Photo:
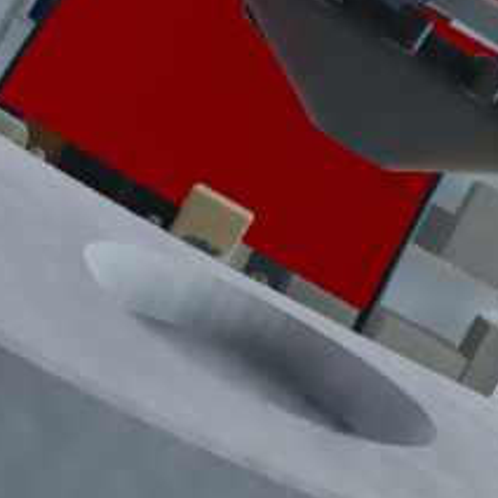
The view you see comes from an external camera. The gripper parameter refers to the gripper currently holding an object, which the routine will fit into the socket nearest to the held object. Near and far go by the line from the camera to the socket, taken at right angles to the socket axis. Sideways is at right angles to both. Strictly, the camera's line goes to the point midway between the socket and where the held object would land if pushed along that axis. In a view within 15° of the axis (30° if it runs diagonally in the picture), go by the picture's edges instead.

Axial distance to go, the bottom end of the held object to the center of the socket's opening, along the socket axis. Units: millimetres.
24.7 mm
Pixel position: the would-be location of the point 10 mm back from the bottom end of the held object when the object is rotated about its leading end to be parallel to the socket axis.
[396, 74]
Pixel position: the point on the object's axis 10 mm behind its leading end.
[397, 73]
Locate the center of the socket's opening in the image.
[264, 337]
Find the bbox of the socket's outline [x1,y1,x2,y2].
[85, 241, 436, 446]
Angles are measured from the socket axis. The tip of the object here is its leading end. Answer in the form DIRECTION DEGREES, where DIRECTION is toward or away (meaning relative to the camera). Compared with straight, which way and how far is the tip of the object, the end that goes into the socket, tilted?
away 9
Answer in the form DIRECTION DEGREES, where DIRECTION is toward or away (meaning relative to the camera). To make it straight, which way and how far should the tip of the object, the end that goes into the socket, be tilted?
toward 9
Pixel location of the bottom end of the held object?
[352, 146]
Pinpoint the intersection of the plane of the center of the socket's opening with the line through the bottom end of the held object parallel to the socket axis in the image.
[252, 329]
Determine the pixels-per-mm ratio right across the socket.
8.4
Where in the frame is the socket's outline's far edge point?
[278, 307]
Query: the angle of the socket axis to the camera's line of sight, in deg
78 degrees
